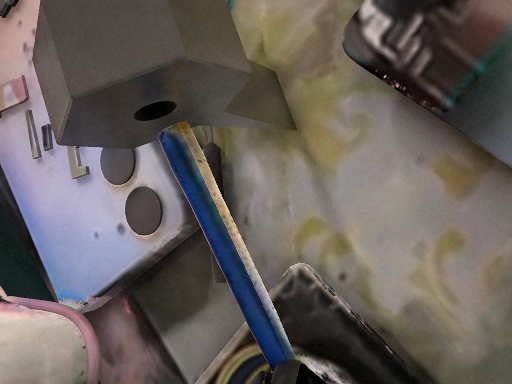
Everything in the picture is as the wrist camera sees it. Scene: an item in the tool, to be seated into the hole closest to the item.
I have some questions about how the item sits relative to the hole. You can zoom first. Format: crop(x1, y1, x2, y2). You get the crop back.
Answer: crop(70, 80, 260, 270)
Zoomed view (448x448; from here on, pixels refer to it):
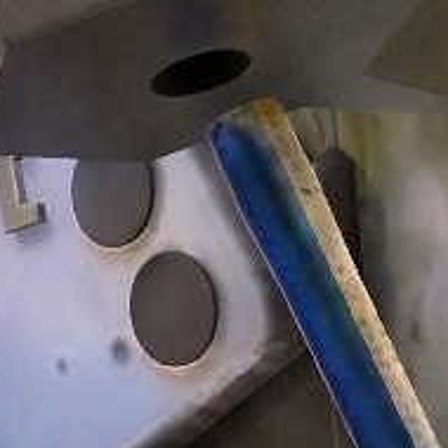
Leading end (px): (241, 117)
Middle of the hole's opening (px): (201, 73)
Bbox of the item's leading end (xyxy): [205, 98, 277, 136]
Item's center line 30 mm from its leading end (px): (369, 387)
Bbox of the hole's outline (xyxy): [150, 49, 251, 96]
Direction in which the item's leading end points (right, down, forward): [-0.43, -0.89, 0.10]
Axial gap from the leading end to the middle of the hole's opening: 3 mm
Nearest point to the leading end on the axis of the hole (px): (210, 102)

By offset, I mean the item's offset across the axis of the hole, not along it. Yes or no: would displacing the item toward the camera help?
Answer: Yes

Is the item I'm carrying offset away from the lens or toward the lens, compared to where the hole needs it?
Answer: It's offset away from the lens.

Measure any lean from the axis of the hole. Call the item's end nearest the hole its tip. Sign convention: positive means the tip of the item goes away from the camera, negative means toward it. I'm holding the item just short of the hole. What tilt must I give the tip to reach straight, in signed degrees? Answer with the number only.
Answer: 3

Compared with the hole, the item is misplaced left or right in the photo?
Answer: Right

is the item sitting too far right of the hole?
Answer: yes

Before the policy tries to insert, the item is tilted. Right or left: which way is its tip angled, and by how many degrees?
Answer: Left, 7 degrees

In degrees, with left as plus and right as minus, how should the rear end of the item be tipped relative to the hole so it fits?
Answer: +7°
